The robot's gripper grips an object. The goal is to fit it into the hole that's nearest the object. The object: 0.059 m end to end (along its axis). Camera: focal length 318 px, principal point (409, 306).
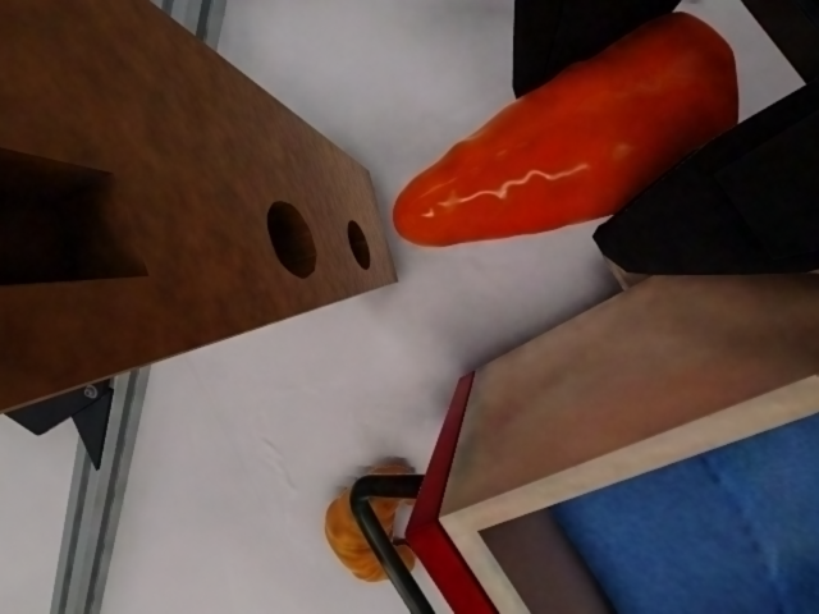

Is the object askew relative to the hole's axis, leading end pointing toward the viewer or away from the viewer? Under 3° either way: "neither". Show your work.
Leading end at (394, 226)
50 mm back along its center line: (626, 130)
If it were straight, that would be at (649, 148)
The difference has a component of 18.0 px away from the viewer
At about 2.8 px/mm, that's 18.0 / 2.8 = 6.4 mm
Its tail end leans asin(6.4 / 50) = 7° that way, so its leading end points toward the viewer
Answer: Toward

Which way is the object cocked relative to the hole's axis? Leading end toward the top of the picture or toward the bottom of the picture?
Down

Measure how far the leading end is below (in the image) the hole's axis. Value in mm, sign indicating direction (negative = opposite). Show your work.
Leading end at (394, 226), hole at (294, 239)
Gap along the axis ≈ 24.7 mm
Pushed straight in, it lands at (298, 256)
Its miss has a component of 17.3 px toward the bottom of the picture
Scale that way ≈ 4.36 px/mm
Offset = 17.3 / 4.36 = 4.0 mm
Answer: 4.0

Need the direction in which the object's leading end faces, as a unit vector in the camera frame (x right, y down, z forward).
[-0.93, 0.35, 0.14]
